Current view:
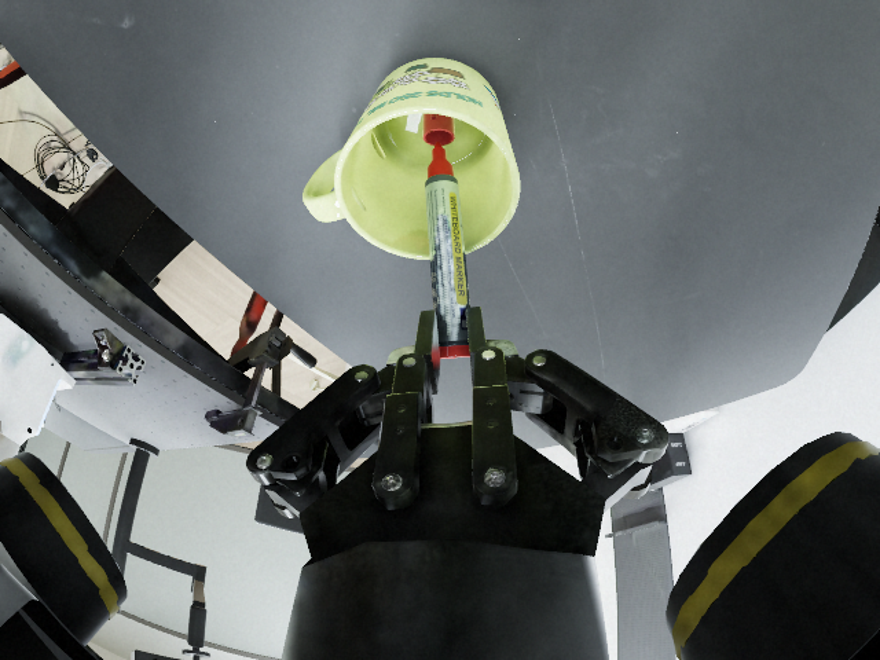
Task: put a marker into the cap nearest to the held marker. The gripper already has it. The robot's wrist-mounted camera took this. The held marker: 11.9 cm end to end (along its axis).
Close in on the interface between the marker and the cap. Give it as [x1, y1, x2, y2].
[360, 110, 500, 250]
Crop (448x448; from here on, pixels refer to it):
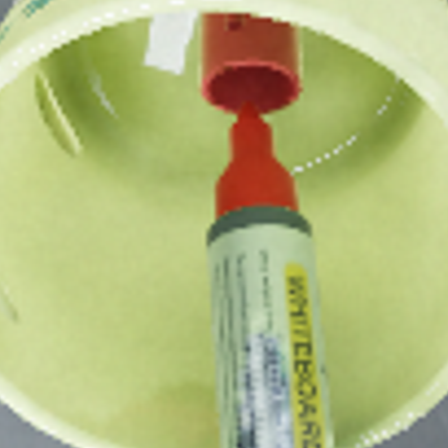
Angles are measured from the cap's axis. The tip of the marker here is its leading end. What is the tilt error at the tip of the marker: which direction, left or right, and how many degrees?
Left, 3°
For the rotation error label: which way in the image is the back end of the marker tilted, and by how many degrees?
Right, 3°
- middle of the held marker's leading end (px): (247, 101)
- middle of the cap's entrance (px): (251, 89)
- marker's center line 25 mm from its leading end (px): (258, 221)
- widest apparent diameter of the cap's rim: 87 px
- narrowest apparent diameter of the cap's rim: 47 px
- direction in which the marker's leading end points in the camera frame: [-0.07, -0.99, 0.10]
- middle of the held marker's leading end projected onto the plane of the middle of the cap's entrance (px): (247, 94)
